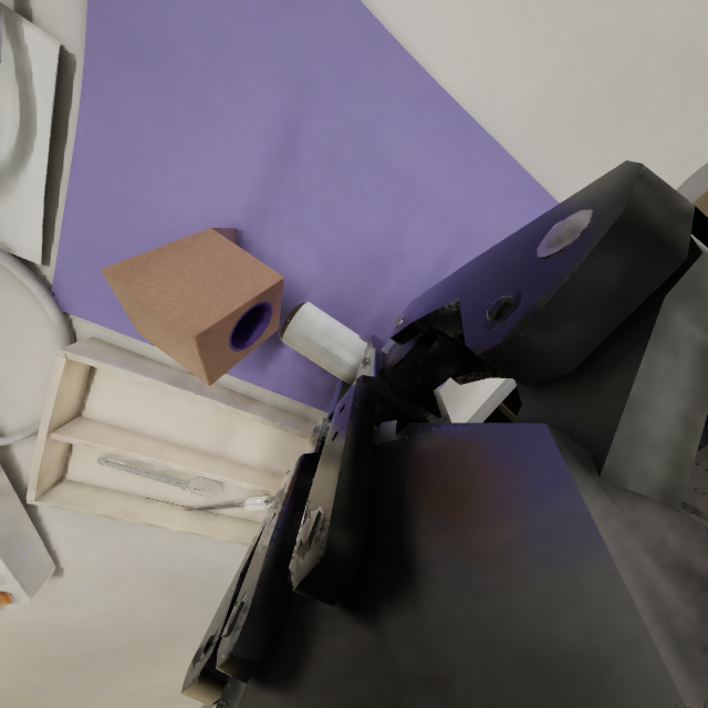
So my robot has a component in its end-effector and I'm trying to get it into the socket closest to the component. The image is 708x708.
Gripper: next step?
Tilt the component's rear end 8° nearer to the camera, pivoting on its leading end. Shift the component 1.48 cm toward the bottom of the picture and 0.35 cm further from the camera. Then guide it straight in.
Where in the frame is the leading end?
(291, 319)
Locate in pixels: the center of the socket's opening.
(252, 327)
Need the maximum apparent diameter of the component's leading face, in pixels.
46
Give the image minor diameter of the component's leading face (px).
10
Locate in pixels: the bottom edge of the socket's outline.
(236, 348)
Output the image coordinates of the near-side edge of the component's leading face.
(287, 314)
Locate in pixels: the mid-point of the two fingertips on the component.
(371, 369)
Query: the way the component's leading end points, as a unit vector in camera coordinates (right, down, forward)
[-0.83, -0.55, -0.06]
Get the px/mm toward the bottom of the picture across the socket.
1.9
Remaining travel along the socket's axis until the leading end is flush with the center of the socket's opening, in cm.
1.57 cm
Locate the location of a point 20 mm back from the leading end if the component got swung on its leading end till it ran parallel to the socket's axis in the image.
(323, 341)
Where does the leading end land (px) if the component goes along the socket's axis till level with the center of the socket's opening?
(266, 302)
